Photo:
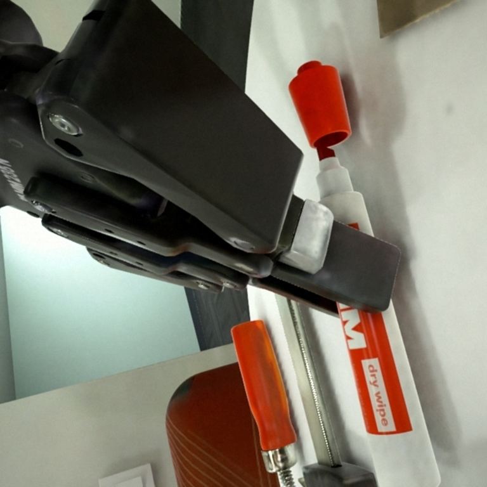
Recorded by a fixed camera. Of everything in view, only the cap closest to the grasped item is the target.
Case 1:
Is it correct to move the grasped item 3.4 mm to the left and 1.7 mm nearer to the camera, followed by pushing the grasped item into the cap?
No. That move goes the wrong way. Shift the grasped item 3.4 mm to the right and 1.7 mm nearer to the camera. Then push it straight in.

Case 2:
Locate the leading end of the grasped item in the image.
(321, 146)

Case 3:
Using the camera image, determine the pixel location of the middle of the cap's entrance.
(330, 139)

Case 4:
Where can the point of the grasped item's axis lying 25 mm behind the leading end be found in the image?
(338, 213)

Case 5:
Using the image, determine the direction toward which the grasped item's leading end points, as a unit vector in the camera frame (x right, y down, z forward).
[-0.20, -0.96, 0.20]

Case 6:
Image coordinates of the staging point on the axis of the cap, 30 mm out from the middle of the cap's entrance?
(354, 221)

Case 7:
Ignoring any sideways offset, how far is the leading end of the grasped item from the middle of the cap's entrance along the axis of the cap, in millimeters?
0.6 mm

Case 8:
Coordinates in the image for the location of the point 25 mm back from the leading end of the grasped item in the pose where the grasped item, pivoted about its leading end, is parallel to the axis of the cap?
(341, 213)

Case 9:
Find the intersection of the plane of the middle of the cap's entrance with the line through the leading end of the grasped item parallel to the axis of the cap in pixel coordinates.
(321, 144)
